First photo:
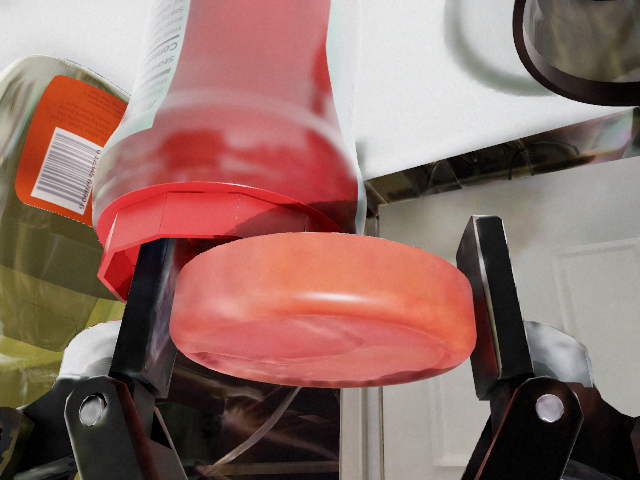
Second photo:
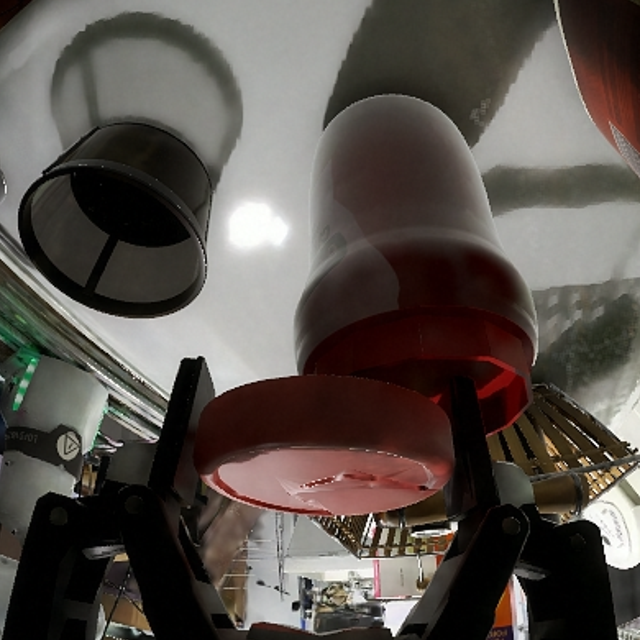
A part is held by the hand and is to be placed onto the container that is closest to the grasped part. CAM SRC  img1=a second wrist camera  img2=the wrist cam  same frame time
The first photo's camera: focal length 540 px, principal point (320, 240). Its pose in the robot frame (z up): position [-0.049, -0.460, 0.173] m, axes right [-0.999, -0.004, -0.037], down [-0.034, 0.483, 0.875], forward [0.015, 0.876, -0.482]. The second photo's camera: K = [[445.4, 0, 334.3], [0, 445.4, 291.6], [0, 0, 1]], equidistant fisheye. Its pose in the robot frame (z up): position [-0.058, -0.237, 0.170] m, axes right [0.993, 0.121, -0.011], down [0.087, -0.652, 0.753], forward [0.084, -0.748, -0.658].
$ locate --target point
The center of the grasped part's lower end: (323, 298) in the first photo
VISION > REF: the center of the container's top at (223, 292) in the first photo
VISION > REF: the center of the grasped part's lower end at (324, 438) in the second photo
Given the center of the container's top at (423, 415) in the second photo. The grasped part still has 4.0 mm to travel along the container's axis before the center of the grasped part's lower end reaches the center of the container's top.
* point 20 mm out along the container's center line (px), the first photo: (212, 374)
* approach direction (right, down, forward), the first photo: [0.04, -0.88, 0.48]
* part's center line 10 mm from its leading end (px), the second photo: (323, 474)
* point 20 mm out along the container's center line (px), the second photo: (430, 489)
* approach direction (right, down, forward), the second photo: [0.01, -0.75, 0.66]
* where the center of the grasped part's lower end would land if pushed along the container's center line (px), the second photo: (324, 424)
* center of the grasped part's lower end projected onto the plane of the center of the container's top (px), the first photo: (324, 282)
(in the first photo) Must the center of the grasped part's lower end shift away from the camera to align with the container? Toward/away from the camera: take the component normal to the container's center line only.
yes
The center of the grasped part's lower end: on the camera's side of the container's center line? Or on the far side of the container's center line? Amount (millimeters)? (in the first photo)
camera's side, 11.1 mm
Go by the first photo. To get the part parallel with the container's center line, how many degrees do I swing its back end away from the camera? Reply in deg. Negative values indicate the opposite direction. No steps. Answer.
-1
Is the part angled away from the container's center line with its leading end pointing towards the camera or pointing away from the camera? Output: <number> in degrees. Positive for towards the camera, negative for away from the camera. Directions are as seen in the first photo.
+1
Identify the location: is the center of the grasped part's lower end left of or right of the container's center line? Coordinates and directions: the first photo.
right
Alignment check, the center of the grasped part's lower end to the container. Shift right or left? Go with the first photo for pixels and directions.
left
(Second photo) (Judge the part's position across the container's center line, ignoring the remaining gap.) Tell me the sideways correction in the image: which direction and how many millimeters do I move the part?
Right, 25.9 mm
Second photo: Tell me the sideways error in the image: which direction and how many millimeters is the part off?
Left, 25.9 mm
